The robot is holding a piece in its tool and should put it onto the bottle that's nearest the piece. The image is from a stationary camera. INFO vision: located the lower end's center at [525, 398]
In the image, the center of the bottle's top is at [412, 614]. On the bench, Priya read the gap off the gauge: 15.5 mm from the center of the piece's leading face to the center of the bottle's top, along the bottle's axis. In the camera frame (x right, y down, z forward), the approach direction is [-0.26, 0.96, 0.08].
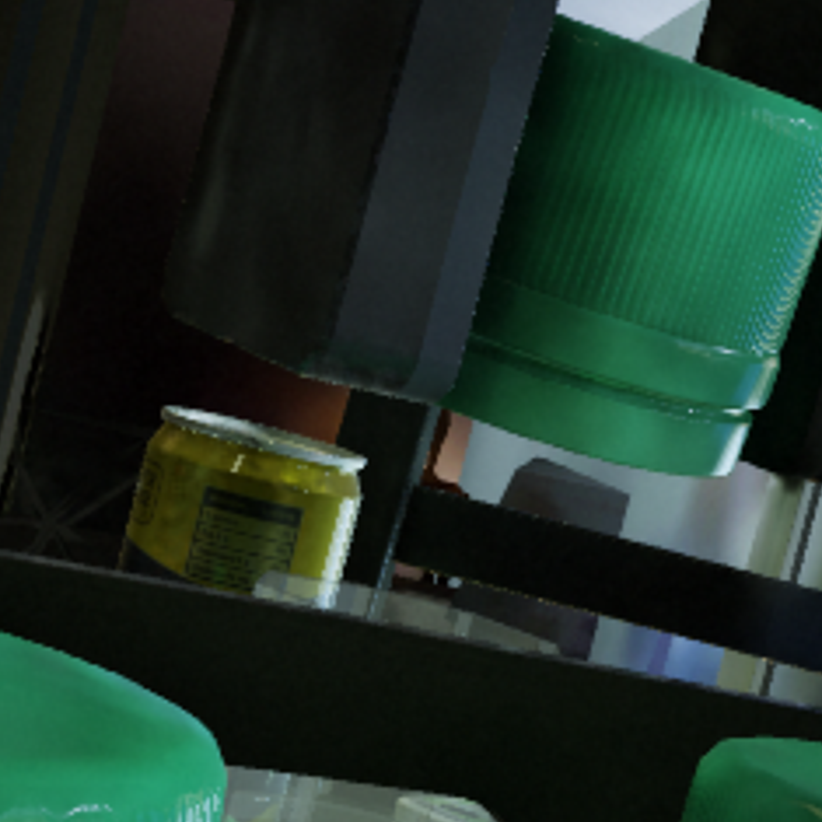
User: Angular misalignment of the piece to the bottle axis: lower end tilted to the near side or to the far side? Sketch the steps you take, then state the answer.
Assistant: If it were straight, the piece would be seen about 90° from end-on
It's seen about 81° from end-on
Its top leans 90 - 81 = 9° to the near side, so its lower end points to the far side
Answer: Far side
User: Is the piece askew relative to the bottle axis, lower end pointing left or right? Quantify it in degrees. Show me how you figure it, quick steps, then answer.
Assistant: Lower end at [525, 398]
20 mm back along its center line: [638, 59]
If it were straight, that would be at [616, 56]
The difference has a component of 21.0 px right
At about 17.96 px/mm, that's 21.0 / 17.96 = 1.2 mm
Its top leans asin(1.2 / 20) = 3° that way, so its lower end points left
Answer: Left, 3°
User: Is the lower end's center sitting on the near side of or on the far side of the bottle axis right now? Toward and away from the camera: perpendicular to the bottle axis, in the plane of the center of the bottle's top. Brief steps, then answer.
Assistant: Lower end at [525, 398], bottle at [412, 614]
Gap along the axis ≈ 15.5 mm
Pushed straight on, it lands at [457, 656]
Its miss has a component of 29.3 px to the near side
Scale that way ≈ 2.07 px/mm
Offset = 29.3 / 2.07 = 14.2 mm
Answer: Near side
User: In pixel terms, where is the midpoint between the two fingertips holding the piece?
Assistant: [528, 409]
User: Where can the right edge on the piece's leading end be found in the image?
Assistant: [733, 468]
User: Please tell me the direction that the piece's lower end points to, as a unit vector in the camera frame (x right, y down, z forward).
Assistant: [-0.33, 0.92, 0.22]
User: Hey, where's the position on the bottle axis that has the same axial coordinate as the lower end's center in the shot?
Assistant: [473, 382]
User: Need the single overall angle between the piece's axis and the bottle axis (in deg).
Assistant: 9°
